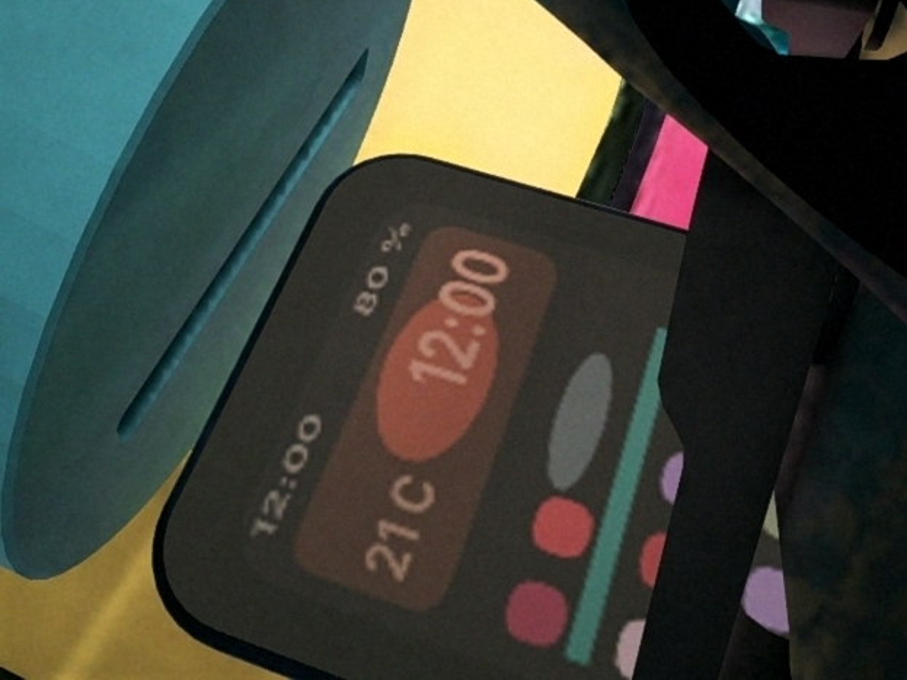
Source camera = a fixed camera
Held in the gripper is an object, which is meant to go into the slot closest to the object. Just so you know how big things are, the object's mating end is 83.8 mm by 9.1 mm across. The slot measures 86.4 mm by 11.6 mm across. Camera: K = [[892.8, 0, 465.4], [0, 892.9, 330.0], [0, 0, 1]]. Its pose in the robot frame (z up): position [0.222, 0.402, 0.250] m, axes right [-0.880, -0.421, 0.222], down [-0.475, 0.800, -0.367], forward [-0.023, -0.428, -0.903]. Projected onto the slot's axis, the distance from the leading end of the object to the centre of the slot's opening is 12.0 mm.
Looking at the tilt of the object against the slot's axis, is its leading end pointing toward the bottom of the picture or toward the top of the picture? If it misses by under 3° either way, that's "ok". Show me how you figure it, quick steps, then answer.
Leading end at (250, 350)
50 mm back along its center line: (558, 449)
If it were straight, that would be at (534, 494)
The difference has a component of 53.6 px toward the top of the picture
At about 6.58 px/mm, that's 53.6 / 6.58 = 8.1 mm
Its rear end leans asin(8.1 / 50) = 9° that way, so its leading end points toward the bottom of the picture
Final answer: down
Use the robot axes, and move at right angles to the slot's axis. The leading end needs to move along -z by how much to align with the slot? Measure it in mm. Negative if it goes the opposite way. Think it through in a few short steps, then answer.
Move toward the bottom of the picture ≈ -18.8 mm, along [-0.02, 0.93, -0.37]
Move to the far side ≈ 18.1 mm, along [0.01, -0.37, -0.93]
z: -18.8 × -0.37 + 18.1 × -0.93 = -9.9 mm
Final answer: 9.9
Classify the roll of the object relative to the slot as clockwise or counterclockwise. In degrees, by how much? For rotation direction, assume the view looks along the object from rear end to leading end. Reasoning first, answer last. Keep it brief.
Across its leading end, its midline runs from (148, 554) to (332, 184)
Matched to the slot, that would run from (147, 553) to (333, 185)
So it's rolled about 1° counterclockwise
Final answer: 1° counterclockwise
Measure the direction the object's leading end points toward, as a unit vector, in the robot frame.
[0.97, 0.10, -0.24]
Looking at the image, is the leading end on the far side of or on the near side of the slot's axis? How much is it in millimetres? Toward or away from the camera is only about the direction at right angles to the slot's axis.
18.1 mm to the near side
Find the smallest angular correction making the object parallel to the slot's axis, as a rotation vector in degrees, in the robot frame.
[0, -14, -5]
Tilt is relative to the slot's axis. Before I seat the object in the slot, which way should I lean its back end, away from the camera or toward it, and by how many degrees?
Away from the camera, by 11 degrees.
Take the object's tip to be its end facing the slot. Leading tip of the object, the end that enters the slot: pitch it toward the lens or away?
Toward the lens
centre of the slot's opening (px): (257, 227)
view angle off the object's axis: 69°
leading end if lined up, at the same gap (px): (318, 258)
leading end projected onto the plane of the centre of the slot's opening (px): (180, 315)
